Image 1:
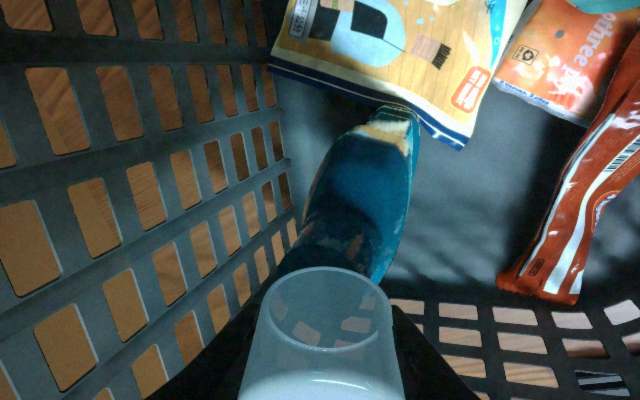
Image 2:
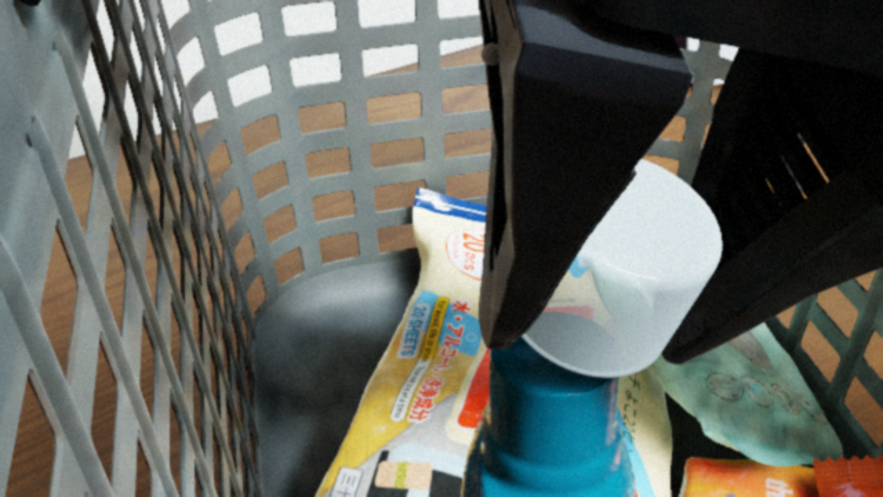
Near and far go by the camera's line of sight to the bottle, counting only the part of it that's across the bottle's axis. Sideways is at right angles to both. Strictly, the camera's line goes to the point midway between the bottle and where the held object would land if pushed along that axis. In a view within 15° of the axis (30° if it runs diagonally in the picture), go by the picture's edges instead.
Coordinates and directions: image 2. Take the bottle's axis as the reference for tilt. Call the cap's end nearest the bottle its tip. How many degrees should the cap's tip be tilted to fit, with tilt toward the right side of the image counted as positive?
16°

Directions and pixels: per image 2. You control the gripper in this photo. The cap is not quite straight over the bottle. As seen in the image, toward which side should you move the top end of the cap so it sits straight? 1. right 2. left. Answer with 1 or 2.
2

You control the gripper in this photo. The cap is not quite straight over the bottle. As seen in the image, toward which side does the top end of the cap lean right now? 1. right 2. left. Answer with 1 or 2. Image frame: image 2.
1

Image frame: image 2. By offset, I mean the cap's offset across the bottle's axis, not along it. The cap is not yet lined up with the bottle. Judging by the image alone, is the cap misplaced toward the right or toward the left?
Toward the right

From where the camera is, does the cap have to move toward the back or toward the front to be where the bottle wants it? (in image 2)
front

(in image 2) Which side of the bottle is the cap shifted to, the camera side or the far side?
The far side, 1.0 mm.

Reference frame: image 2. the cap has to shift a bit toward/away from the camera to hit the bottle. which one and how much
toward, 1.0 mm

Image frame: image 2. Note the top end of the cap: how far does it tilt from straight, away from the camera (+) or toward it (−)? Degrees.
-9°

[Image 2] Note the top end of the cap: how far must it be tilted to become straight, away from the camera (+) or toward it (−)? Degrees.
9°

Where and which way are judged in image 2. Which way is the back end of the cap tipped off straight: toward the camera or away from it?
The back end is tipped toward the camera.
